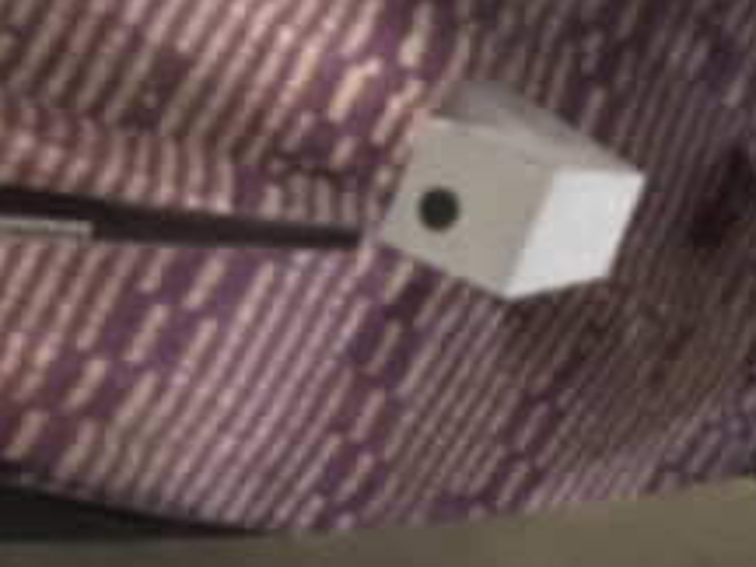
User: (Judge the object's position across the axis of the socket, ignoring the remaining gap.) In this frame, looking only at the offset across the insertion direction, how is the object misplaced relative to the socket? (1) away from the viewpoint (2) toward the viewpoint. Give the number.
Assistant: 1
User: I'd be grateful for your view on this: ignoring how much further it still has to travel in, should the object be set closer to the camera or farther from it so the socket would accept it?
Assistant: closer
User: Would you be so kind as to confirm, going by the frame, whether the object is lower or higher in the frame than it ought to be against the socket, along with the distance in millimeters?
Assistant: Lower, 3.7 mm
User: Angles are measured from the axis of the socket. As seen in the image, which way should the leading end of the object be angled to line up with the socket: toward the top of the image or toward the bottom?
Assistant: top
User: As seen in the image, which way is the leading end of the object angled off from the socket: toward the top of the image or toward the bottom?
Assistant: bottom
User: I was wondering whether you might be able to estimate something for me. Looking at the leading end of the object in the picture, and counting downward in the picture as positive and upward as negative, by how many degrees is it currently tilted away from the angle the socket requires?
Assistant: +3°
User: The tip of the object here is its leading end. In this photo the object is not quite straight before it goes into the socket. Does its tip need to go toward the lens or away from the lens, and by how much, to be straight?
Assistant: Away from the lens, 6°
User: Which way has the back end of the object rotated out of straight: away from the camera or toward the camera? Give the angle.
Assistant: Away from the camera, 6°
